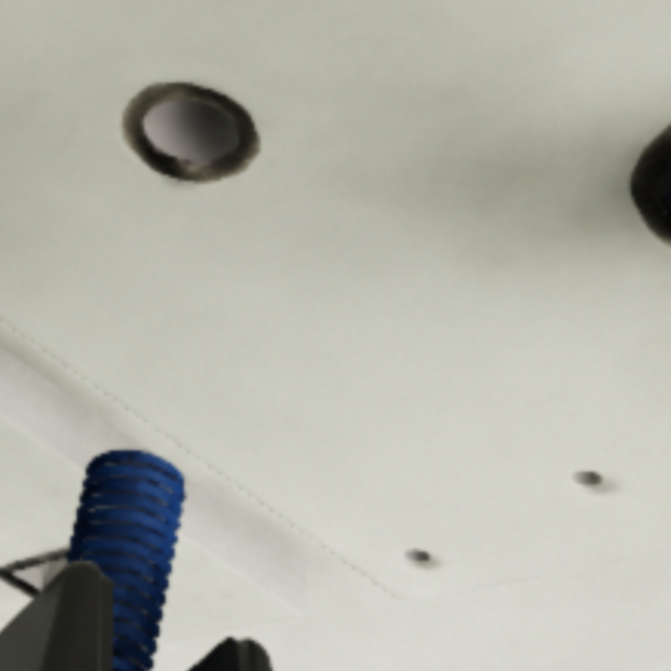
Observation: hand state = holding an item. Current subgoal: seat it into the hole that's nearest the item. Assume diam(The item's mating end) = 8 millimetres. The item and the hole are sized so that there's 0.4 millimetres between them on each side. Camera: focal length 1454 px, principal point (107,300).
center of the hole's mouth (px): (190,134)
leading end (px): (137,476)
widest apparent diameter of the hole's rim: 99 px
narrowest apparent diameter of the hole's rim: 66 px
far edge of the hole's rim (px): (183,166)
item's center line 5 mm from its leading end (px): (125,532)
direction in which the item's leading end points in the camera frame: [0.19, -0.79, 0.58]
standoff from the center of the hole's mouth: 33.9 mm
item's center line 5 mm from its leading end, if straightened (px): (124,533)
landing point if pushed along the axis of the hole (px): (204,157)
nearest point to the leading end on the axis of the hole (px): (118,455)
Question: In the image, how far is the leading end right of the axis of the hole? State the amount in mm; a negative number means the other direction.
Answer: 1.8
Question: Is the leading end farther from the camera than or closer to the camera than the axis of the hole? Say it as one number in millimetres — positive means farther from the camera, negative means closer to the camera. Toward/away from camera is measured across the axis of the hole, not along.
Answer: 2.7
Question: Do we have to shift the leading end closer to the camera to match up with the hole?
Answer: yes
